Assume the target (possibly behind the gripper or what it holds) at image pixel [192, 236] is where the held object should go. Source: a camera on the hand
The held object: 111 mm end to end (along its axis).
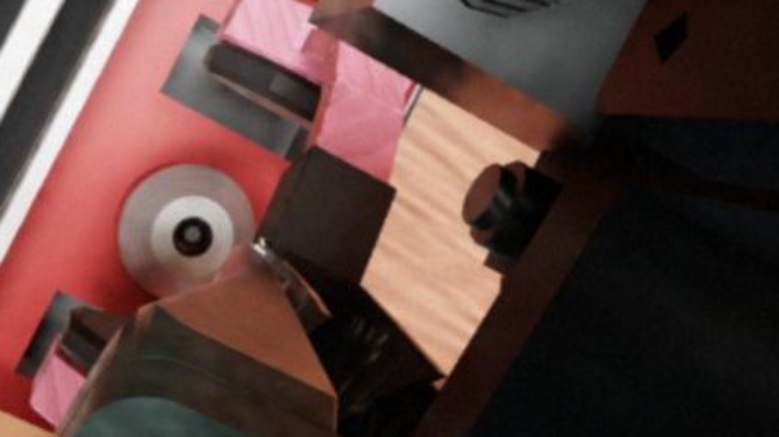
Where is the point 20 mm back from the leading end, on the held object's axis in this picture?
x=219, y=229
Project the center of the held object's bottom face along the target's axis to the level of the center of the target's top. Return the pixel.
x=204, y=214
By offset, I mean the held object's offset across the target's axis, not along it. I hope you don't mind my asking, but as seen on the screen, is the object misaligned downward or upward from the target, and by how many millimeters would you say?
Upward, 6 mm
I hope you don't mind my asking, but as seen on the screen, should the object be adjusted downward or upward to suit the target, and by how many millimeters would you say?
Downward, 6 mm
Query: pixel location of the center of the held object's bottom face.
x=210, y=218
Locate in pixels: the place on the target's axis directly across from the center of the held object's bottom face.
x=198, y=241
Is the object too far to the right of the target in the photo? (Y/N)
Y
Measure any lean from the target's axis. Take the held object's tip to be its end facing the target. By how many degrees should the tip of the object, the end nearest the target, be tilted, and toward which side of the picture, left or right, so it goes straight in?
6° to the left
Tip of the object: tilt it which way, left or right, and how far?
6° to the left
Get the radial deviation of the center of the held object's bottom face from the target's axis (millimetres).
7
